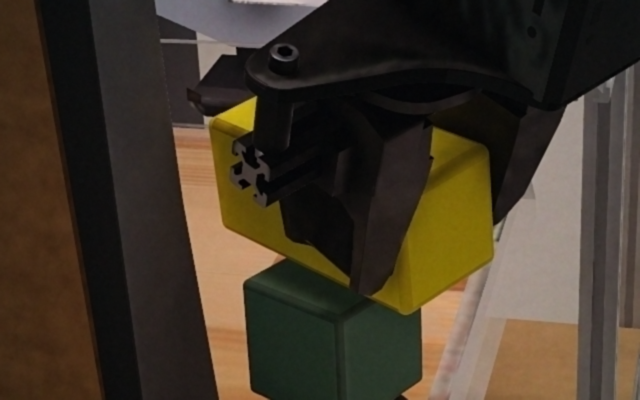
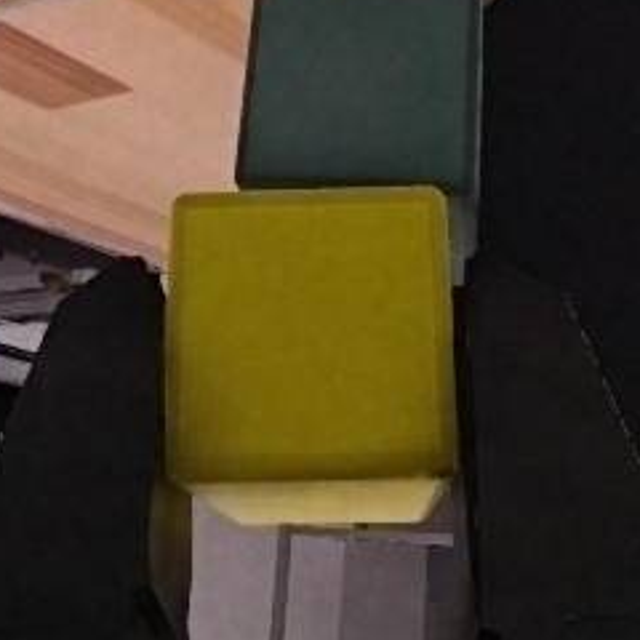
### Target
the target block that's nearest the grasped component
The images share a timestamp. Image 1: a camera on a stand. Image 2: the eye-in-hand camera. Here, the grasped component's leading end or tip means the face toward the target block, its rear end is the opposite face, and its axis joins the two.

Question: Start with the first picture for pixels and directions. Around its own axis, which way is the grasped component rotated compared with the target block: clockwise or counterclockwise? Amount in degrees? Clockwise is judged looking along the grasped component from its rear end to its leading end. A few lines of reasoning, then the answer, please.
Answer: Across its leading end, its midline runs from (308, 272) to (398, 219)
Matched to the target block, that would run from (312, 274) to (393, 217)
So it's rolled about 5° clockwise
So: 5 deg clockwise
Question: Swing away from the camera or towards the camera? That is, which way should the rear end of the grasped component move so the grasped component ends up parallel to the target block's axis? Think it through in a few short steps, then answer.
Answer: Leading end at (354, 245)
10 mm back along its center line: (350, 206)
If it were straight, that would be at (352, 205)
The difference has a component of 1.5 px towards the camera
At about 1.95 px/mm, that's 1.5 / 1.95 = 0.8 mm
Its rear end leans asin(0.8 / 10) = 5° that way, so its leading end points away from the camera
So: away
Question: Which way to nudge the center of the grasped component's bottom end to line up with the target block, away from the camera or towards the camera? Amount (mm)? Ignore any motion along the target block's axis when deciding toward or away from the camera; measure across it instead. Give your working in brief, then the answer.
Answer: The first picture: leading end at (354, 245), target block at (331, 274)
The second picture: leading end at (318, 264), target block at (362, 226)
Let g be the gap along the axis, d the offset away from the first picture's camera, and s the offset to the right in the first picture
s ≈ 5.4 mm
In the first picture it looks 6.2 mm out along the axis: 0.88 g + 0.47 d = 6.2
In the second picture it looks -5.2 mm across the axis (right is positive): -0.66 d - 0.75 s = -5.2
Solving: g = 6.1 mm, d = 1.7 mm
So: 1.7 mm towards
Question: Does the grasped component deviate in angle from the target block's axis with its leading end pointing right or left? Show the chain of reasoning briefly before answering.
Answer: Leading end at (354, 245)
10 mm back along its center line: (350, 206)
If it were straight, that would be at (352, 205)
The difference has a component of 2.4 px left
At about 4.51 px/mm, that's 2.4 / 4.51 = 0.5 mm
Its rear end leans asin(0.5 / 10) = 3° that way, so its leading end points right
So: right
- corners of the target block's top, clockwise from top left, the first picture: (239, 280), (325, 232), (423, 267), (338, 319)
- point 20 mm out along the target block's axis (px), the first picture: (327, 193)
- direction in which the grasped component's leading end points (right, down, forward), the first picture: [0.10, 0.86, 0.49]
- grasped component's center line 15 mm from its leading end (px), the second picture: (320, 384)
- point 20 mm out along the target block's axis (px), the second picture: (352, 381)
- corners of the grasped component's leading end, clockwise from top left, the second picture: (168, 187), (445, 179), (421, 317), (232, 321)
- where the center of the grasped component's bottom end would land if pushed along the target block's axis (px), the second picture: (322, 218)
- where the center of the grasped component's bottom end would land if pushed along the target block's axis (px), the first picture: (355, 269)
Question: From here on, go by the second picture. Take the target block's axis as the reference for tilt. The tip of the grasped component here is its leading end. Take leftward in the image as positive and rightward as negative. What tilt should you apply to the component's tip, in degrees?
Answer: -5°
